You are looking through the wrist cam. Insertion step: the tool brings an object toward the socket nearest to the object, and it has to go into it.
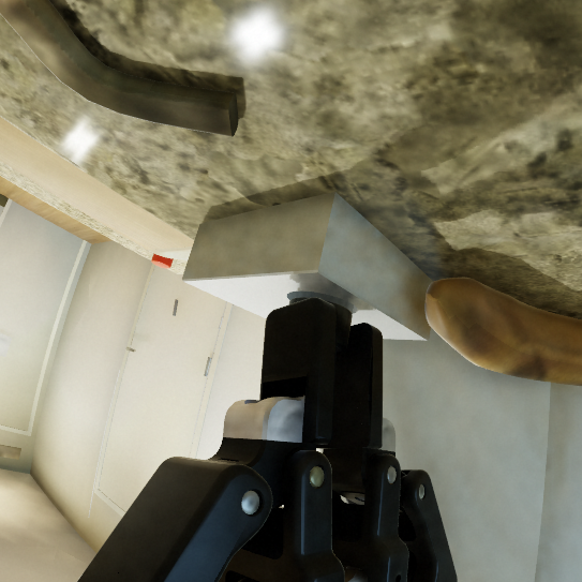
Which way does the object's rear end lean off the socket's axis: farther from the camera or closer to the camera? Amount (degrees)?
0 degrees
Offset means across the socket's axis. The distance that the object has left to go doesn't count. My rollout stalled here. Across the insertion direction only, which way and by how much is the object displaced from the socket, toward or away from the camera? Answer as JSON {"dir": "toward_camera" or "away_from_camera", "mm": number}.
{"dir": "toward_camera", "mm": 8}
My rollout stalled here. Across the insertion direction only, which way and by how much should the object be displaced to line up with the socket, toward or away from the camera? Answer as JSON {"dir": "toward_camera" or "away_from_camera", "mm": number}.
{"dir": "away_from_camera", "mm": 8}
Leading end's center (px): (321, 307)
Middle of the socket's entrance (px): (322, 303)
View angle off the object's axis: 76 degrees
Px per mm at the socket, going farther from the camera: 0.8
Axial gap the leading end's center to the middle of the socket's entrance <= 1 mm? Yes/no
No
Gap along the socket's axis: 3 mm
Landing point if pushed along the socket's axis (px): (323, 297)
